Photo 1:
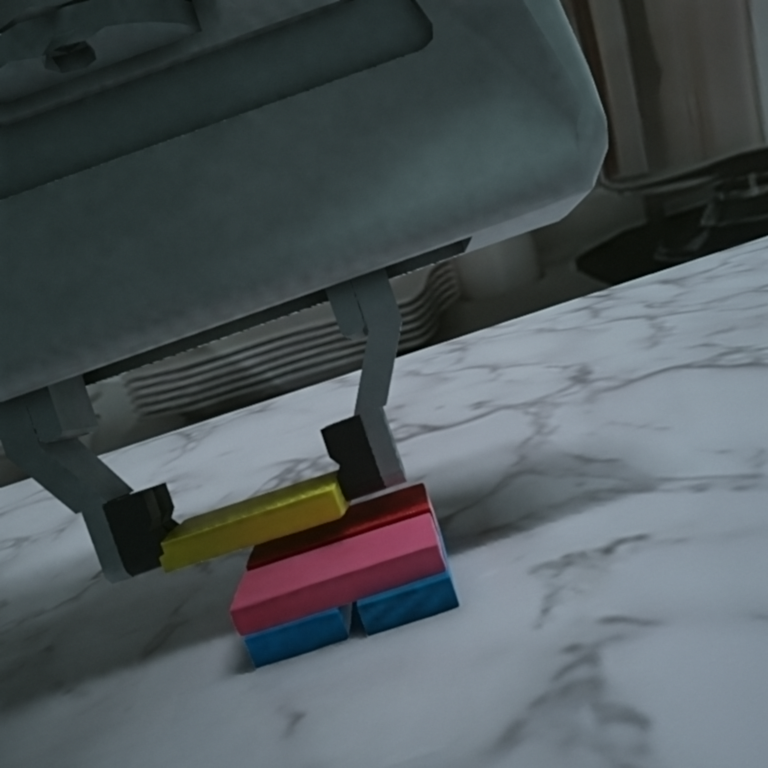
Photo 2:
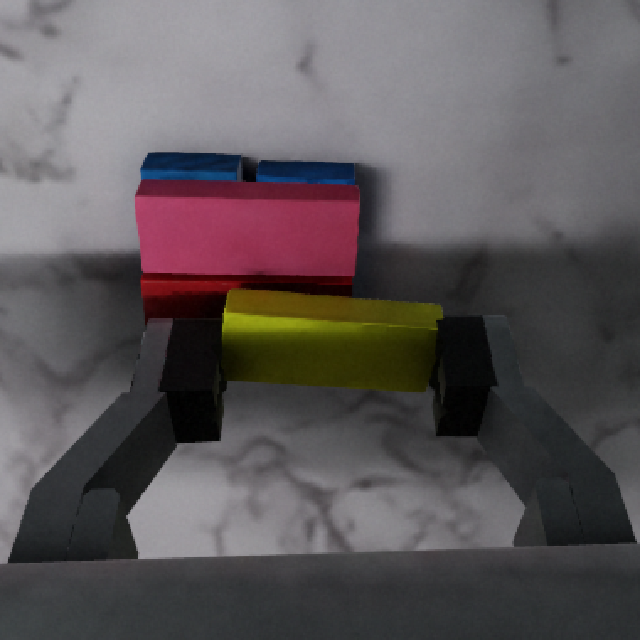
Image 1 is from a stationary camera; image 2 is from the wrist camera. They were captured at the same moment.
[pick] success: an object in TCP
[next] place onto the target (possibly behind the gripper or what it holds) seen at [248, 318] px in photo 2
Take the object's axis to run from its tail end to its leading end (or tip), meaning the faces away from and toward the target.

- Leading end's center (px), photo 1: [263, 532]
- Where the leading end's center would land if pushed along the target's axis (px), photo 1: [268, 545]

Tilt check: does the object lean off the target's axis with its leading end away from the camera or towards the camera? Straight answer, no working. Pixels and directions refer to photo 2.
Towards

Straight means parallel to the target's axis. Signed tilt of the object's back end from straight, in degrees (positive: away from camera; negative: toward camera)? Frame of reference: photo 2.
+3.6°

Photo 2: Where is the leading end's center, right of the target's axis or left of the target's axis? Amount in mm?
17 mm right

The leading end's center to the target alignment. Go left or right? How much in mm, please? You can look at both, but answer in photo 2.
17 mm left

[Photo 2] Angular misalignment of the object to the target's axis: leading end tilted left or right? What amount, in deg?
1.3 deg left
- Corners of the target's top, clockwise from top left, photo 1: [256, 535], [424, 480], [431, 505], [243, 566]
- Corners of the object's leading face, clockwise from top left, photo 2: [228, 286], [442, 303], [422, 366], [221, 352]

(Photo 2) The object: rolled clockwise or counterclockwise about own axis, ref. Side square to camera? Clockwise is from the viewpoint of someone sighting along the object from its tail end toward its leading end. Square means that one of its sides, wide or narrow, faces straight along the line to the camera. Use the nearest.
Clockwise
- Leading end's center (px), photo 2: [330, 328]
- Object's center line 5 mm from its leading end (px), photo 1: [256, 512]
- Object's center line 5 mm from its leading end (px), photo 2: [330, 348]
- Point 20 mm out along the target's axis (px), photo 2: [236, 397]
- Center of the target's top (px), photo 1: [338, 521]
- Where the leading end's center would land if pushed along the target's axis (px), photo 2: [330, 316]
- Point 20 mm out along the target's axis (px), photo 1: [310, 441]

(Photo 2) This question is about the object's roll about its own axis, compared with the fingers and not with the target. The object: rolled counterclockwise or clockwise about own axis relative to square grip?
Clockwise

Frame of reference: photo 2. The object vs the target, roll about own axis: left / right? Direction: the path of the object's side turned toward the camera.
Right

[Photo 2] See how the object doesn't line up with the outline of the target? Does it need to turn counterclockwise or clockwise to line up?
counterclockwise

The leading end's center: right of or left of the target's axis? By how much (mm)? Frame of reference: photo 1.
17 mm left

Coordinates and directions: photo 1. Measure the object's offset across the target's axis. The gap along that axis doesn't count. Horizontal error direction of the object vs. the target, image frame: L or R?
L
